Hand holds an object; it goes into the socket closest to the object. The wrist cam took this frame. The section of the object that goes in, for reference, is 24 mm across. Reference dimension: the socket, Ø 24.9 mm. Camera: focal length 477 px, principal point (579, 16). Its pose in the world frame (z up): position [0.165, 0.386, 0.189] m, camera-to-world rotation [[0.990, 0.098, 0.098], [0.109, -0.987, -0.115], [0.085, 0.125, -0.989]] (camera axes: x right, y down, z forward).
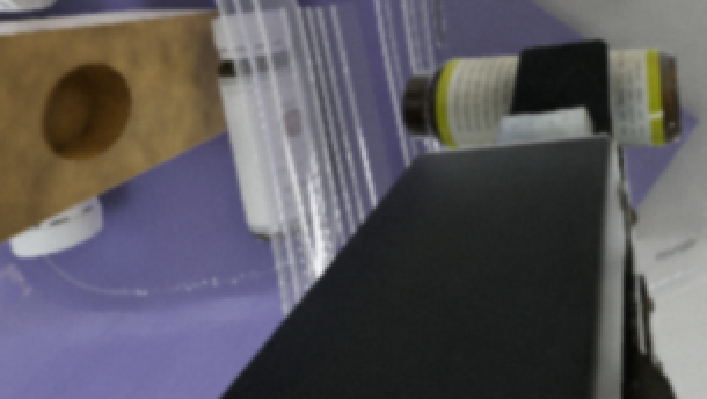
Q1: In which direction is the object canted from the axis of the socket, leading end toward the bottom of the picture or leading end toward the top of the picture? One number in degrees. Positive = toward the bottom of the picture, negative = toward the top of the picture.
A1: 1
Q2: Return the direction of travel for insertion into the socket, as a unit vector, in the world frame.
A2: [-1.00, -0.10, 0.00]
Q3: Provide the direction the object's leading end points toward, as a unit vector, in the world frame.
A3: [-0.95, -0.19, -0.25]
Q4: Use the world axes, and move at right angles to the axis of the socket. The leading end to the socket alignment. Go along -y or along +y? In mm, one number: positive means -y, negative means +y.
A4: 0.4
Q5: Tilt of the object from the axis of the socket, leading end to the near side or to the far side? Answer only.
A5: Far side
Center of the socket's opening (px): (90, 110)
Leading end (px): (420, 104)
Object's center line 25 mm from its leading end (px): (506, 101)
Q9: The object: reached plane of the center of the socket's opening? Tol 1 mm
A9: No
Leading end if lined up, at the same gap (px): (420, 106)
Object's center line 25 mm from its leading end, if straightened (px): (511, 103)
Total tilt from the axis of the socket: 16 deg
